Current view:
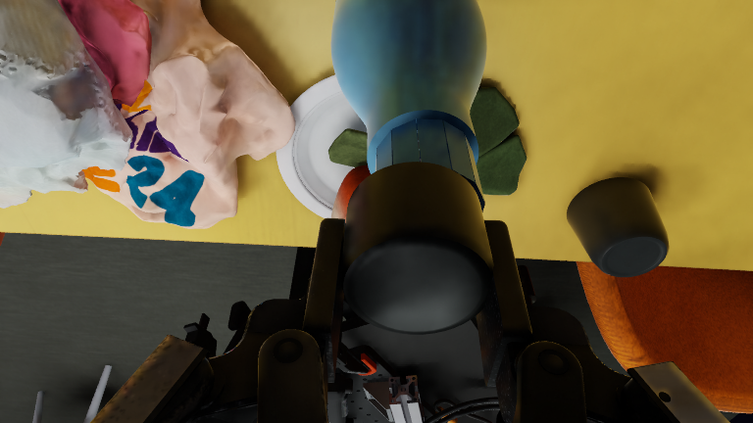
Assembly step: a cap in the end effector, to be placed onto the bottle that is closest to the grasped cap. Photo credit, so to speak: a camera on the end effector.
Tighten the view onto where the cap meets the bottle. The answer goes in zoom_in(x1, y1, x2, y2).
zoom_in(300, 110, 550, 360)
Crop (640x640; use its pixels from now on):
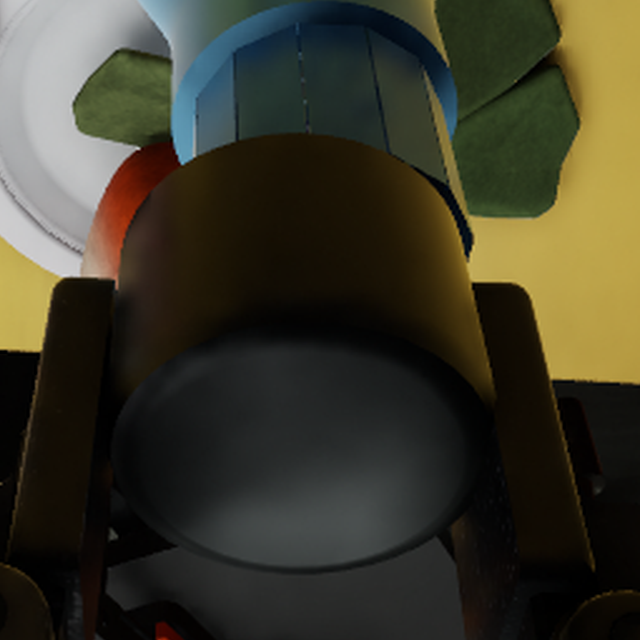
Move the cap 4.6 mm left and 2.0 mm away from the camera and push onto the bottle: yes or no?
No. That move goes the wrong way. Swing the cap's rear end 3° away from the camera, pivoting on its leading end. Shift the cap 4.6 mm right and 2.0 mm away from the camera. Then push it straight on.
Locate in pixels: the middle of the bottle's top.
(330, 260)
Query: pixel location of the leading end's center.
(289, 272)
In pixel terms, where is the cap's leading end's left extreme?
(121, 285)
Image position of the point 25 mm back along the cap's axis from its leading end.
(295, 441)
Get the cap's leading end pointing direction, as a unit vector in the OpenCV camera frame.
[0.04, -0.63, 0.77]
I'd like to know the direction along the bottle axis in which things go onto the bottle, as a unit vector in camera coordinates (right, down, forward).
[0.01, -0.67, 0.74]
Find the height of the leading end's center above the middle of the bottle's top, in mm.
3.6 mm
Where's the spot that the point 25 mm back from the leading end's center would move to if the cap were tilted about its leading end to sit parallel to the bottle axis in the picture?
(303, 450)
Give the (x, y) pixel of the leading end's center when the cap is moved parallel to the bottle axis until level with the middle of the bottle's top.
(288, 250)
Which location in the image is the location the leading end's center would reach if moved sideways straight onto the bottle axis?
(333, 282)
